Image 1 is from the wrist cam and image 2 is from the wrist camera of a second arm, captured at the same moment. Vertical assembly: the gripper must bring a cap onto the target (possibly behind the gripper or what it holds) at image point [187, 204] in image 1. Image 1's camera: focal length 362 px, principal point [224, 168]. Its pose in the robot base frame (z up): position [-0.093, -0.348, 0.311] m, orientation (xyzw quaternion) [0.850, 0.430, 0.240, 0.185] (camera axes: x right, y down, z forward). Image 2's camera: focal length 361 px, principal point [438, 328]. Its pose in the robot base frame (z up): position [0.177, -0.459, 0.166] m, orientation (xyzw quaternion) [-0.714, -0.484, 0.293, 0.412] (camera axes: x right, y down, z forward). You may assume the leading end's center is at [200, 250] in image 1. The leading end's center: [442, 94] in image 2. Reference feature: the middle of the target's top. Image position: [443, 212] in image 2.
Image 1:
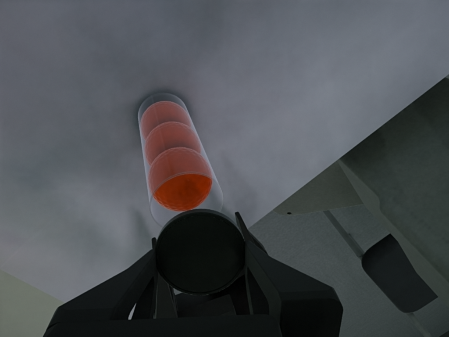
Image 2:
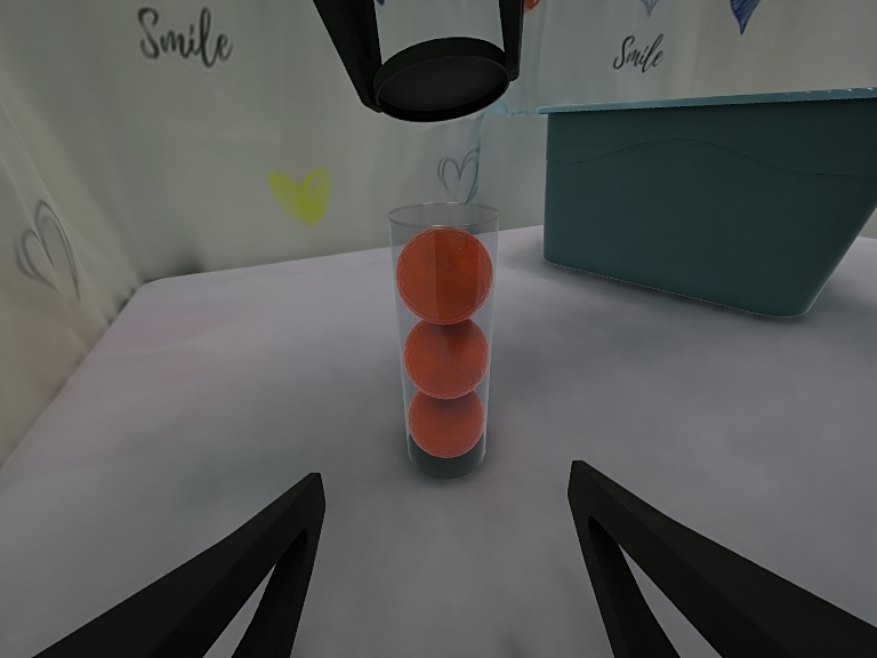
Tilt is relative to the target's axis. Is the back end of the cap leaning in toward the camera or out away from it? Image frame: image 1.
toward

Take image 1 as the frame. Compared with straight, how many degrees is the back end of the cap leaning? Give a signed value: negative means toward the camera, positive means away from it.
-19°

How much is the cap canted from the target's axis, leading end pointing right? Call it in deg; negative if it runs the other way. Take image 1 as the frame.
7

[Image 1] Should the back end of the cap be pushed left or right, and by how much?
Right, 7°
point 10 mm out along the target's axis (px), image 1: [190, 214]
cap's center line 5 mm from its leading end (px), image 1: [200, 255]
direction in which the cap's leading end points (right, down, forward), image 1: [-0.07, -0.26, 0.96]
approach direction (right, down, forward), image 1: [-0.25, -0.52, 0.82]
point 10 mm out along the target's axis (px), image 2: [443, 186]
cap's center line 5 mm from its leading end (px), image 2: [440, 79]
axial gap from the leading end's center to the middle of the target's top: 40.3 mm
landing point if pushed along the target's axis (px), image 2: [443, 212]
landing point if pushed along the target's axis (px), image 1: [187, 204]

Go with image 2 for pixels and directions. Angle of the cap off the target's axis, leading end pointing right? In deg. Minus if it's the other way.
6

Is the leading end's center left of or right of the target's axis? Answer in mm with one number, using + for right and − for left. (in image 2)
0.1

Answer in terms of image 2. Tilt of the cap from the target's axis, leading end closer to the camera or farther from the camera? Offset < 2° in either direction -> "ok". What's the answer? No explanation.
closer

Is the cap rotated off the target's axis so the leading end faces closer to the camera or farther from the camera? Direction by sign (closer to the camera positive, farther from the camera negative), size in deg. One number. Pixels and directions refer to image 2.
19
